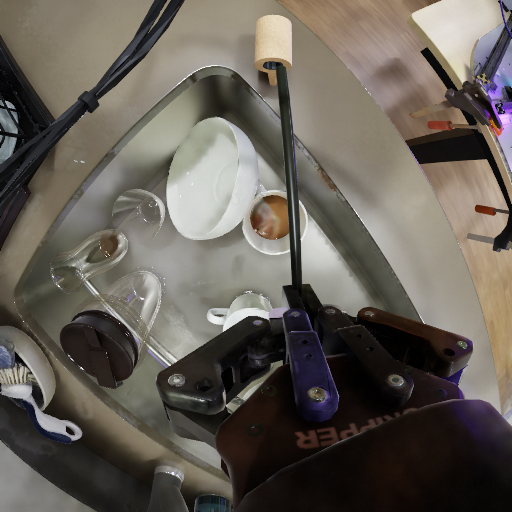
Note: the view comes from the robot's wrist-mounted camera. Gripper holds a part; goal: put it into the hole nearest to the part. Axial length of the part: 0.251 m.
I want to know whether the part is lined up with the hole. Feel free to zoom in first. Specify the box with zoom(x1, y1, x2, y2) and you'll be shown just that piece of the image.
zoom(240, 30, 340, 130)
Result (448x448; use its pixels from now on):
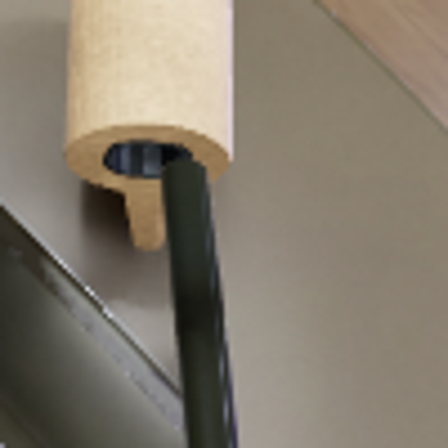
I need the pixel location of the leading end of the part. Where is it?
(182, 170)
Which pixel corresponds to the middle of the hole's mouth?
(147, 160)
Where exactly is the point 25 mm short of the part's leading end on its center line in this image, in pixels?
(196, 286)
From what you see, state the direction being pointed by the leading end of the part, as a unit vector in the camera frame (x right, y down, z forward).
[-0.04, -1.00, 0.00]
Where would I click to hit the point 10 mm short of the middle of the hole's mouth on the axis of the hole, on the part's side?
(146, 208)
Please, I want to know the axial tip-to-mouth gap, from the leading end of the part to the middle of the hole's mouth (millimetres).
7.0
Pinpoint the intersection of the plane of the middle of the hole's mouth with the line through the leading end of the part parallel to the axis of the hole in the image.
(183, 136)
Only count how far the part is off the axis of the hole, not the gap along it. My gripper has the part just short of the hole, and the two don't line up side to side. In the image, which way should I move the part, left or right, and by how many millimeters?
Left, 5.9 mm
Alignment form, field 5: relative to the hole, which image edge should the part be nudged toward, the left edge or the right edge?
Left edge
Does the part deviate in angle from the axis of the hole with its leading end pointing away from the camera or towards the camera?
away
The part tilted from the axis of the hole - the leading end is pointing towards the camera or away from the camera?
away
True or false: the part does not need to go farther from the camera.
False
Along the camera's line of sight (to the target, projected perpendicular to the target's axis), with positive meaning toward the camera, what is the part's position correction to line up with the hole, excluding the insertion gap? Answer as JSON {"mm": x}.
{"mm": -9.8}
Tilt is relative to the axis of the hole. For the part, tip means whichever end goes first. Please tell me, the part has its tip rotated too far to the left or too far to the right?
Too far to the left.
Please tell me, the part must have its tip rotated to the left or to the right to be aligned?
To the right.
